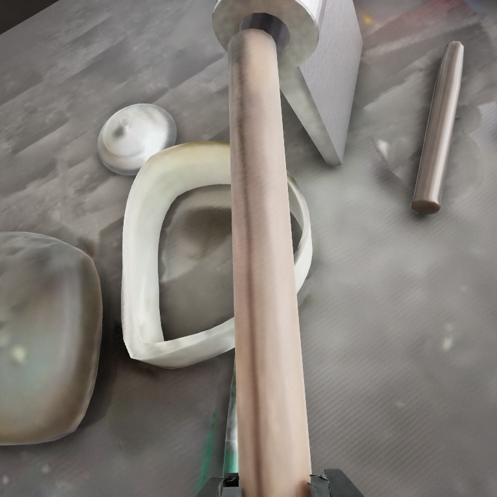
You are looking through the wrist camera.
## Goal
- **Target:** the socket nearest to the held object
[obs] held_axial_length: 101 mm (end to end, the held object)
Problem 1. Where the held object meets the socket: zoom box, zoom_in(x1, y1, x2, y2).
zoom_in(110, 0, 400, 290)
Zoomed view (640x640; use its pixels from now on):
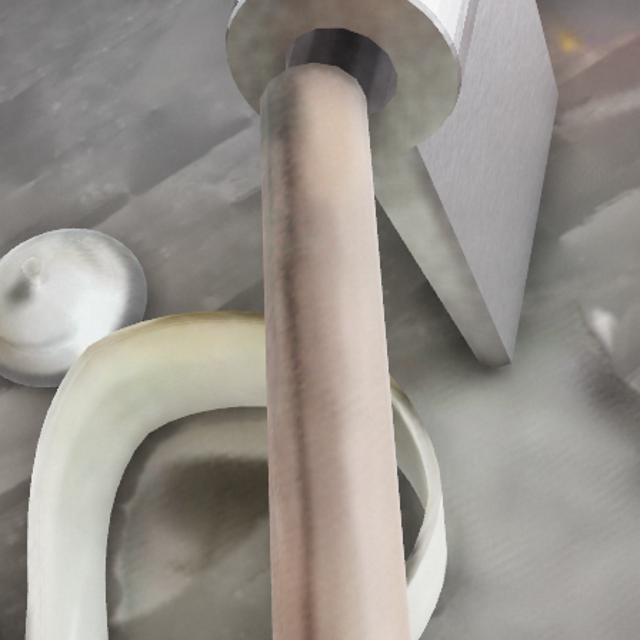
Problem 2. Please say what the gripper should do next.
Tilt the held object's tail end 13° left and 9° away from the camera, pivoting on its leading end. Shift the held object 2 mm right and 1 mm towards the camera. Then guide it straight in.
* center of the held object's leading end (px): (312, 108)
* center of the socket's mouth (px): (340, 74)
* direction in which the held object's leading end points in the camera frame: [-0.04, -0.91, 0.40]
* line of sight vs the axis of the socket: 48°
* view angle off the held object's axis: 42°
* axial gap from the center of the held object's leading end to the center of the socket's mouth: 4 mm
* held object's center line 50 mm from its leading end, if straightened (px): (193, 559)
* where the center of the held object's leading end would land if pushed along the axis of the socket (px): (321, 74)
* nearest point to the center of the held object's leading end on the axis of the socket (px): (332, 108)
